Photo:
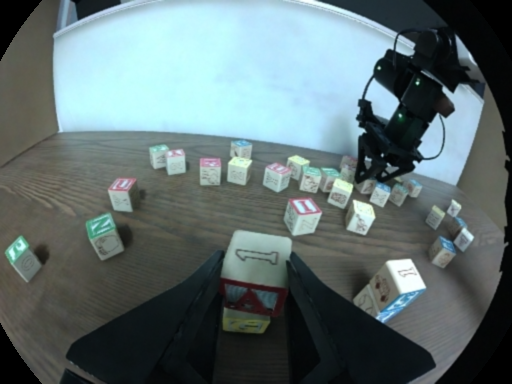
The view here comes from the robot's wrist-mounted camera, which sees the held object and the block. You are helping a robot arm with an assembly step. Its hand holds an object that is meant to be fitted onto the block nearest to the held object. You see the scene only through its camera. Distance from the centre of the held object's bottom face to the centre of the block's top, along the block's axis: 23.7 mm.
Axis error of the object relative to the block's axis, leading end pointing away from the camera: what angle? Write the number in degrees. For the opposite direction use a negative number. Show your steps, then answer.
If it were straight, the object would be seen about 30° from end-on
It's seen about 30° from end-on
Its upper end leans 30 - 30 = 0°
Answer: 0

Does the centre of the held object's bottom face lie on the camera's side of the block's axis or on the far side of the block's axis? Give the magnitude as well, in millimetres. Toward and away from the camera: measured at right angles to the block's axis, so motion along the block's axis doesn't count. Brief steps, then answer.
Leading end at (254, 289), block at (247, 299)
Gap along the axis ≈ 23.7 mm
Pushed straight on, it lands at (249, 306)
Its miss has a component of 6.4 px towards the camera
Scale that way ≈ 1.31 px/mm
Offset = 6.4 / 1.31 = 4.9 mm
Answer: Camera's side, 4.9 mm

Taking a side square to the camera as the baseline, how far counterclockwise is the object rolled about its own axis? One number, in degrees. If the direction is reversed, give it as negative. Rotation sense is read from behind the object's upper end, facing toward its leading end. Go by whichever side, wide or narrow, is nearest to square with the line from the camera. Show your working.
Across its leading end, its midline runs from (229, 284) to (280, 293)
Square to the camera, that would run from (228, 286) to (280, 291)
So it's rolled about 5° clockwise
Answer: -5

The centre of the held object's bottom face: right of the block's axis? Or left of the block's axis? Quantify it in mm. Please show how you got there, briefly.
Leading end at (254, 289), block at (247, 299)
Gap along the axis ≈ 23.7 mm
Pushed straight on, it lands at (249, 306)
Its miss has a component of 3.9 px right
Scale that way ≈ 1.53 px/mm
Offset = 3.9 / 1.53 = 2.5 mm
Answer: Right, 2.5 mm

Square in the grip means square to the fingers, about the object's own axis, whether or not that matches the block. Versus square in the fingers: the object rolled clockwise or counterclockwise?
Clockwise

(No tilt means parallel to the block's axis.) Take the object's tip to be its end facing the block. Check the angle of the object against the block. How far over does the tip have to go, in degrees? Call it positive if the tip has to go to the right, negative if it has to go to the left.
-4°

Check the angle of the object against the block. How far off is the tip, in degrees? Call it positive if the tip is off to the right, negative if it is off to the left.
+4°

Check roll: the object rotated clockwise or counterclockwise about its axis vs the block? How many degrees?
Clockwise, 9°

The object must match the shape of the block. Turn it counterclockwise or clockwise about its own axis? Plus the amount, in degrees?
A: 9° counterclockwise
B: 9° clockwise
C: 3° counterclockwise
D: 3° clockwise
A

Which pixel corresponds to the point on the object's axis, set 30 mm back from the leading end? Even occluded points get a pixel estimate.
(258, 255)

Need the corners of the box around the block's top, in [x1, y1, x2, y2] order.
[223, 278, 270, 321]

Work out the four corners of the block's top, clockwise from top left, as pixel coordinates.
(228, 278), (268, 281), (270, 321), (223, 317)

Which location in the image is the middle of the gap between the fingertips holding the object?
(255, 260)

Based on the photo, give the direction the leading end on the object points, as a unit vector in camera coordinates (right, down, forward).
[-0.06, 0.85, 0.52]

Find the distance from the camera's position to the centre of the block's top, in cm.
13.7 cm

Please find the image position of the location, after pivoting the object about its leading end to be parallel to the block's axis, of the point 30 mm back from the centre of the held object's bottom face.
(263, 257)

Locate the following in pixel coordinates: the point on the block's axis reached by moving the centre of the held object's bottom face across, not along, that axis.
(252, 281)
